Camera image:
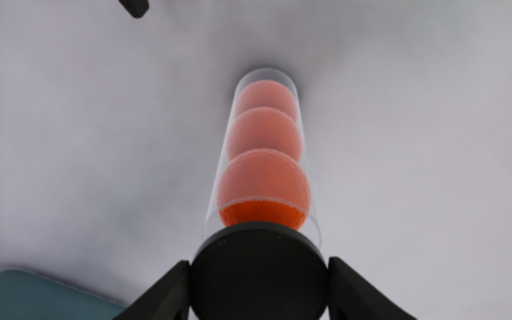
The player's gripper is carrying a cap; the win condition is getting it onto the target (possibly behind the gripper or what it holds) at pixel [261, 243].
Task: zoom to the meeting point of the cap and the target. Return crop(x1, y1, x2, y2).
crop(100, 60, 360, 320)
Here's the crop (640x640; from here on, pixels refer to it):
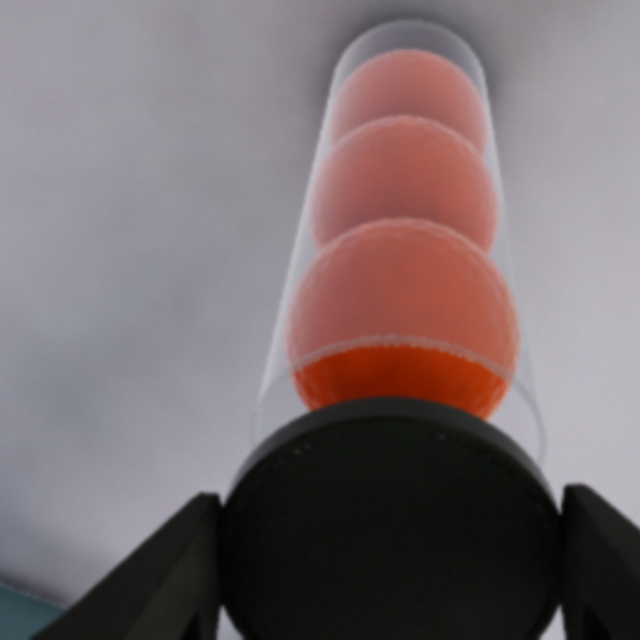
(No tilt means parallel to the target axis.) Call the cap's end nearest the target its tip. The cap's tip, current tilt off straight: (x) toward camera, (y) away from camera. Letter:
y
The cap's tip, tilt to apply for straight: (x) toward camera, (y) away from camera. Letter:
x
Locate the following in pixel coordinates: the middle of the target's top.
[396, 452]
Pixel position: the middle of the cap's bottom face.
[389, 545]
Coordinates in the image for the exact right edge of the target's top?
[546, 459]
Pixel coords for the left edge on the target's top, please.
[247, 446]
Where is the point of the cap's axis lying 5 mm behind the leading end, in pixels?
[389, 572]
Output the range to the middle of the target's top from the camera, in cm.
12.7 cm
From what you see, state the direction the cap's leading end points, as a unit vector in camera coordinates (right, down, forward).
[0.02, -0.34, 0.94]
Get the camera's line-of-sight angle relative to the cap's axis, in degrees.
41
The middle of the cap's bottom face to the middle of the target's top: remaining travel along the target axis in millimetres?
16.7 mm
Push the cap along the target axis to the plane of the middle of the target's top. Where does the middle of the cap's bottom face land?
[393, 451]
